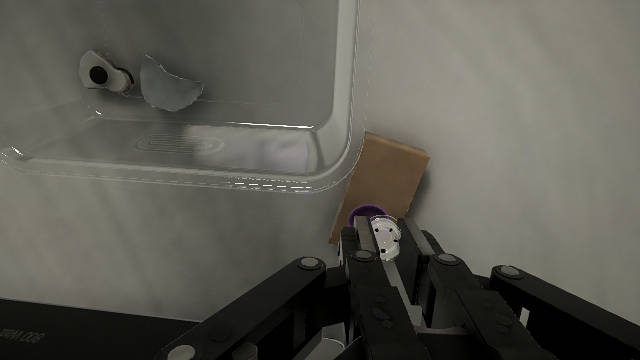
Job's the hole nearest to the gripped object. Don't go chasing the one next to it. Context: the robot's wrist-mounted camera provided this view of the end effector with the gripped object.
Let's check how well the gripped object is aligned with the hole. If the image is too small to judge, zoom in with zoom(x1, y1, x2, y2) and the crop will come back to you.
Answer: zoom(320, 170, 440, 290)
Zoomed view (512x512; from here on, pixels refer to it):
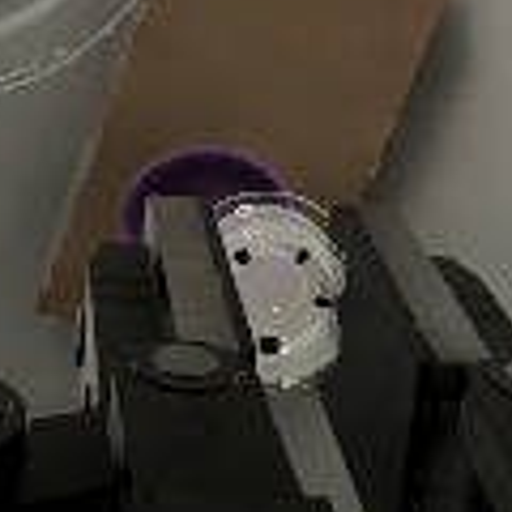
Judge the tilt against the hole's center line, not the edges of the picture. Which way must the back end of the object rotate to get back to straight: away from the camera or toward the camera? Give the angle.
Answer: Away from the camera, 6°
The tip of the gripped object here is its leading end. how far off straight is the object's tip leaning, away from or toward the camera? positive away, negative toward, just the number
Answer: +6°
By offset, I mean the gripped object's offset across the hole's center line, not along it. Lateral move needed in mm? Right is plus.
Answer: -6.2 mm
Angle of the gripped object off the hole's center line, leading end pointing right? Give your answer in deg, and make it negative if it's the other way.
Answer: -1
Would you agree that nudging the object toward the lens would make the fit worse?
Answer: Yes
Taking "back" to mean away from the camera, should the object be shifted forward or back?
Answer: back
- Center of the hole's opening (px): [206, 229]
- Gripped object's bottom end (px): [264, 271]
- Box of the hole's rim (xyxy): [123, 152, 290, 304]
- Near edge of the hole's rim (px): [196, 152]
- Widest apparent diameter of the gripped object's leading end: 176 px
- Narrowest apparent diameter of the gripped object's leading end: 165 px
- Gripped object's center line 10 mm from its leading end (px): [272, 304]
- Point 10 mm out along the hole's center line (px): [209, 263]
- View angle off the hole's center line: 25°
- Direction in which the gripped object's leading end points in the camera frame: [0.09, -0.19, 0.98]
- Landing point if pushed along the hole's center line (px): [250, 185]
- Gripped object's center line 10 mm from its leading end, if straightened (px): [271, 314]
